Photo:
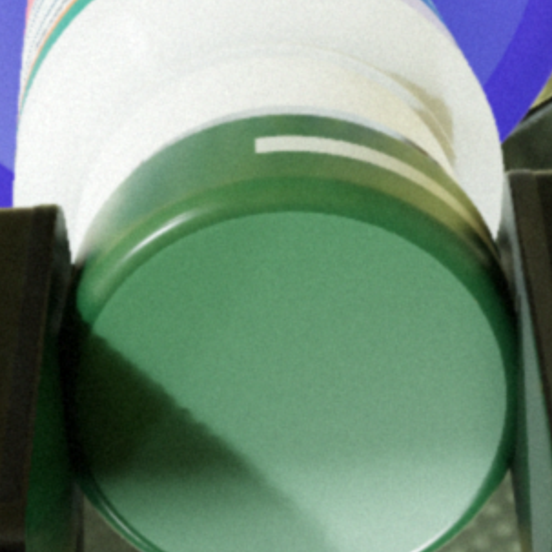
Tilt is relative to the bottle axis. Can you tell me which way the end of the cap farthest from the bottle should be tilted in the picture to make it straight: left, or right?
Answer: Right

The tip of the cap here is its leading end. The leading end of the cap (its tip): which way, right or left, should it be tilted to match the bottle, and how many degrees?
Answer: Left, 5°

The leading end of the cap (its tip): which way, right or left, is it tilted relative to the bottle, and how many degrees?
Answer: Right, 5°

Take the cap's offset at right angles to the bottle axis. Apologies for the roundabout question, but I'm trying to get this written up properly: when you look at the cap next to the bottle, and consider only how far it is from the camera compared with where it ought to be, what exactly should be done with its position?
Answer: Move it farther from the camera

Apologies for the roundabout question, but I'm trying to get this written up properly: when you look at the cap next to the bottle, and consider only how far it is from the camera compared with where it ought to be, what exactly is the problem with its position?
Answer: It's too close to the camera

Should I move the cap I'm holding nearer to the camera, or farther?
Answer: I should move it farther.
